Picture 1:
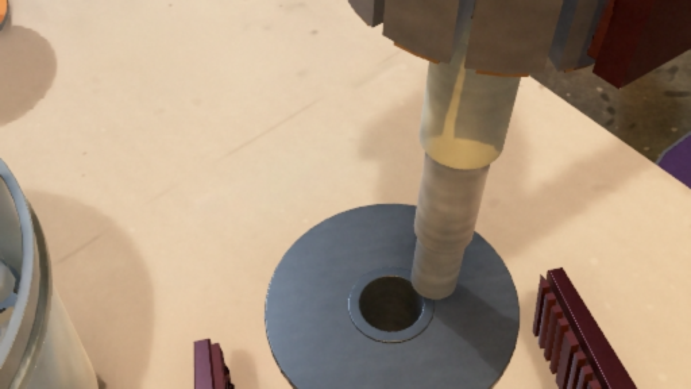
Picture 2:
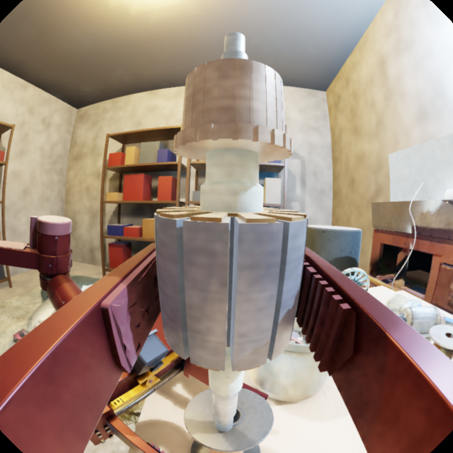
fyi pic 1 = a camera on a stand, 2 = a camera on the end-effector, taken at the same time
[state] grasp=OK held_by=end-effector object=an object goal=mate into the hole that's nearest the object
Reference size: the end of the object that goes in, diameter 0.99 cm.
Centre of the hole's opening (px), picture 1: [391, 303]
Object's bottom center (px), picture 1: [433, 282]
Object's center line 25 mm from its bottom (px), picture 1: [447, 209]
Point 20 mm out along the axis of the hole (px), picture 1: [391, 251]
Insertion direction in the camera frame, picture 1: [0.04, 0.61, 0.79]
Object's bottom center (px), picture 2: [224, 425]
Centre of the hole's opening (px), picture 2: [229, 414]
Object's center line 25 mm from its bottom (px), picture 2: [224, 405]
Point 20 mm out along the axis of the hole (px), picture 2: [230, 396]
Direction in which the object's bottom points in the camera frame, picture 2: [-0.02, 0.99, 0.15]
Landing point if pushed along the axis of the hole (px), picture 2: [224, 426]
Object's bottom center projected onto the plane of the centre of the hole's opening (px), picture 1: [433, 286]
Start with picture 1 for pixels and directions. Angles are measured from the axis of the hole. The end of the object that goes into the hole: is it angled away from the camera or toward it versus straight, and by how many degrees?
Toward the camera, 3.0°
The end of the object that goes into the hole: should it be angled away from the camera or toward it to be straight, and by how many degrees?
Away from the camera, 3.0°
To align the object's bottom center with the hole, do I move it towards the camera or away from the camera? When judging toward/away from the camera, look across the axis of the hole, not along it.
Towards
